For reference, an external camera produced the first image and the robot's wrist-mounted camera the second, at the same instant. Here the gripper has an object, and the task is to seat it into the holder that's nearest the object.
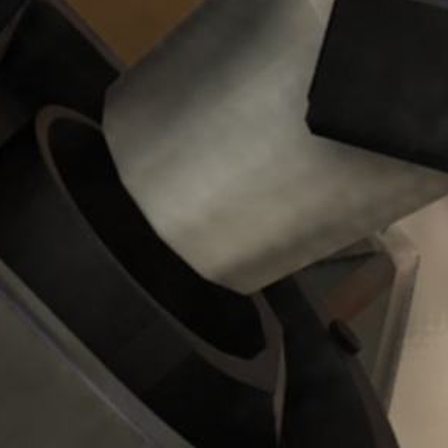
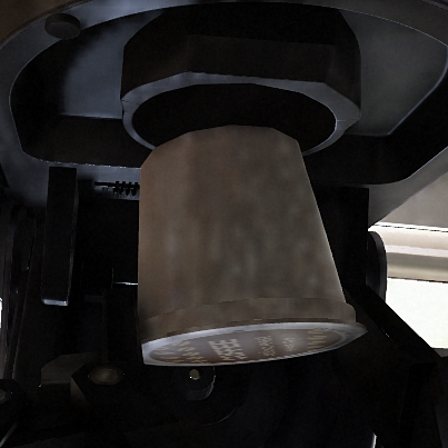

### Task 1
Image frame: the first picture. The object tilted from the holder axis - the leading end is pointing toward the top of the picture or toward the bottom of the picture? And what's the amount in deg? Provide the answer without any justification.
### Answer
5 deg up
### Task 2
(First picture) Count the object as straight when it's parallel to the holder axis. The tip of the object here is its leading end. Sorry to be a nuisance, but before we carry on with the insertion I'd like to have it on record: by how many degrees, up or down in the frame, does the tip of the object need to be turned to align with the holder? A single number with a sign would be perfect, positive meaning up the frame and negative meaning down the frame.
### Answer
-5°
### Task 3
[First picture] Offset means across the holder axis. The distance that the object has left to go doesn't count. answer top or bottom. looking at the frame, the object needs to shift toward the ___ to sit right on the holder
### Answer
bottom
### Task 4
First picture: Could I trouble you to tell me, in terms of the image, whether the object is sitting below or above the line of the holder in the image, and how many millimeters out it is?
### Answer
Above, 2.8 mm
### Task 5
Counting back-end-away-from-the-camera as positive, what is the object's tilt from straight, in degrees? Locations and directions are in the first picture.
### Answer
-7 degrees
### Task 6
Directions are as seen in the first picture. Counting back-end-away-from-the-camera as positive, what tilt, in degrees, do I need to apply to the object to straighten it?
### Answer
7 degrees
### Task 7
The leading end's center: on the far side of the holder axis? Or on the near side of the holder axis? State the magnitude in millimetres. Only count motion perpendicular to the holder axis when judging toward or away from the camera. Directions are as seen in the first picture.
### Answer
1.7 mm to the far side
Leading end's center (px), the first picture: (184, 189)
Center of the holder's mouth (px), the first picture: (156, 239)
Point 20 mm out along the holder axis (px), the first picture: (258, 151)
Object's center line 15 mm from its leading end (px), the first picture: (263, 133)
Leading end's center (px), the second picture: (219, 159)
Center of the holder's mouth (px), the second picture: (231, 125)
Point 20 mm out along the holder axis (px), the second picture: (228, 207)
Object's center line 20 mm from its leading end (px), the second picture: (229, 240)
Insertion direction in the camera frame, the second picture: [0.08, -0.97, 0.24]
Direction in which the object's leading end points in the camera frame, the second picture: [-0.06, -0.95, 0.31]
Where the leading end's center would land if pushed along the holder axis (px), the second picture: (220, 129)
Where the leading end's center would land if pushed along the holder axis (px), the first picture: (146, 222)
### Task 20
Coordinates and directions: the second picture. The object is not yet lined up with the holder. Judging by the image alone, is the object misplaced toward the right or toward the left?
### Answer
Toward the left
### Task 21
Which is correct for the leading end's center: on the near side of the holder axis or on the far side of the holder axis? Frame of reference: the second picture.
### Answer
Far side
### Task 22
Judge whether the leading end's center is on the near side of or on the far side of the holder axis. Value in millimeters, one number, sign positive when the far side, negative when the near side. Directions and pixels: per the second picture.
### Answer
2.1
